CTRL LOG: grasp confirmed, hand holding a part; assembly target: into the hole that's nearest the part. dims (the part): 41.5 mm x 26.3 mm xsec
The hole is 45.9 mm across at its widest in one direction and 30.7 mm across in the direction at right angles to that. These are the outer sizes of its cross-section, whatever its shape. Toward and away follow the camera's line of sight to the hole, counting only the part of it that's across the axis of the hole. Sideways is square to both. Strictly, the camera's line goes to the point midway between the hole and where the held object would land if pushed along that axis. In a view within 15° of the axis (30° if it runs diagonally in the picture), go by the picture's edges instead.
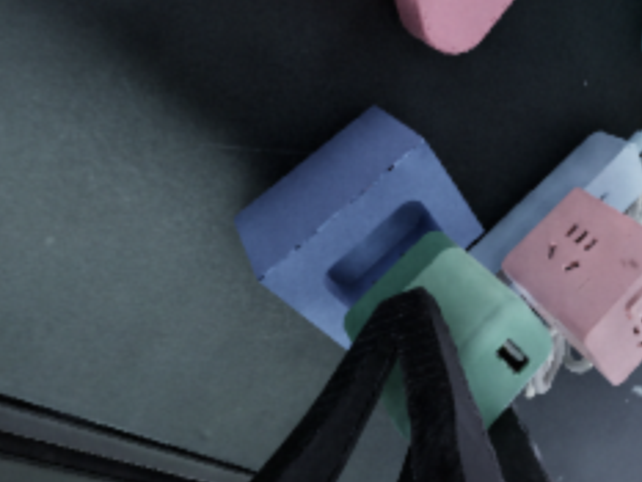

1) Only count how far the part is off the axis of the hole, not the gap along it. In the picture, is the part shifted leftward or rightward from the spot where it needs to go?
It's shifted leftward.
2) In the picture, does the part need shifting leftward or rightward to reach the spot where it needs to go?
It needs shifting rightward.
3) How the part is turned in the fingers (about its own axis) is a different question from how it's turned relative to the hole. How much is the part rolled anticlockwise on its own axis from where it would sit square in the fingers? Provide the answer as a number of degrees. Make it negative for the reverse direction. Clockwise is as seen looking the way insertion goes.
+1
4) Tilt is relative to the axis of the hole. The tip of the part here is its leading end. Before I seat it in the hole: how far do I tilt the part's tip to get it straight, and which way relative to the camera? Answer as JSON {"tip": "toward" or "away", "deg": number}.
{"tip": "toward", "deg": 7}
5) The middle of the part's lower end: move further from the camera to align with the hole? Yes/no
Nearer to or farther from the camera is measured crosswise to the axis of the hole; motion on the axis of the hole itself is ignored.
Yes
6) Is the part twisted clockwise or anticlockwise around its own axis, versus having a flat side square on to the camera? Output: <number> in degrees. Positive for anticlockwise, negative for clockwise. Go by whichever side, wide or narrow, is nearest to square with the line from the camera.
+5
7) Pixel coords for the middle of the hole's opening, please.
[388, 258]
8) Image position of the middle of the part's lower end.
[391, 270]
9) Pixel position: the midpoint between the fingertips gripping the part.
[437, 330]
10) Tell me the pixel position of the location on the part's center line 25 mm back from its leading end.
[422, 309]
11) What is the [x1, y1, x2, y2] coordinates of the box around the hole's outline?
[315, 193, 450, 321]
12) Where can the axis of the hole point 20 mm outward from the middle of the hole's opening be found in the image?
[413, 288]
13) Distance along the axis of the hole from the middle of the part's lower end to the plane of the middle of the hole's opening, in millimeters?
14.3 mm
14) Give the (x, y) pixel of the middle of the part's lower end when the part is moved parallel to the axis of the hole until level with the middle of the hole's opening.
[374, 249]
